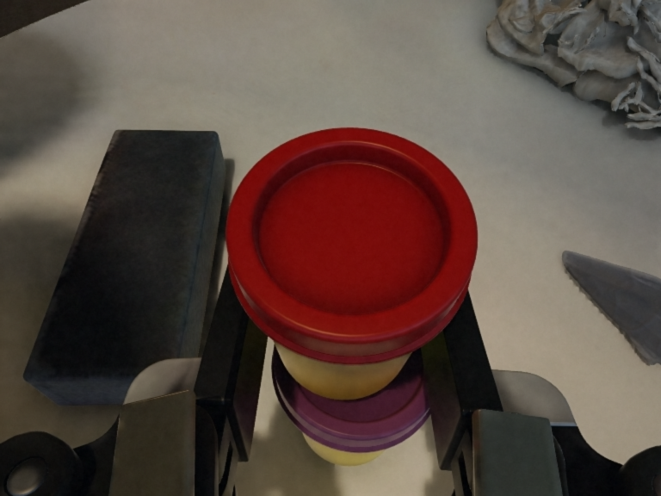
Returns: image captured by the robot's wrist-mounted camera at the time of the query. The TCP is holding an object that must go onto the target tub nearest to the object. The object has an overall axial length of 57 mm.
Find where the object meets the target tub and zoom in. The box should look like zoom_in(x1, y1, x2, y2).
zoom_in(110, 96, 510, 496)
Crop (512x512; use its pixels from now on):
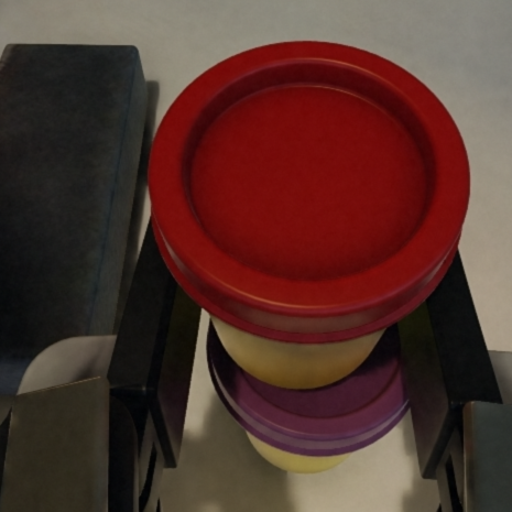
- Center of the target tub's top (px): [317, 325]
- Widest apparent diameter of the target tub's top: 222 px
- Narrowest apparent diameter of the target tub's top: 204 px
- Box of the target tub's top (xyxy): [207, 233, 428, 439]
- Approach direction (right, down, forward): [-0.02, 0.59, 0.80]
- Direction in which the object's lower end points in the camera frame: [0.00, 0.49, 0.87]
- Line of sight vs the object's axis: 19 degrees
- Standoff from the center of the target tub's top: 4 mm
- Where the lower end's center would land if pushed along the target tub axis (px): [297, 311]
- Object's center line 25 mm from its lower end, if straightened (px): [304, 240]
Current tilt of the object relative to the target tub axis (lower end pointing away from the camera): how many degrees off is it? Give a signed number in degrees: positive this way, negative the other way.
7
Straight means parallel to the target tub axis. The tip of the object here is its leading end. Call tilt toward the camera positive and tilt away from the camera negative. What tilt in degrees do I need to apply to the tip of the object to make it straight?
+7°
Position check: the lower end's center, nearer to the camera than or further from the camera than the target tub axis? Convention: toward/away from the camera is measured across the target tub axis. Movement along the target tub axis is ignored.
Further
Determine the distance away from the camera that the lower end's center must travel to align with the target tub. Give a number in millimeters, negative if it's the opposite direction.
-3
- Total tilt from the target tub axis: 7 degrees
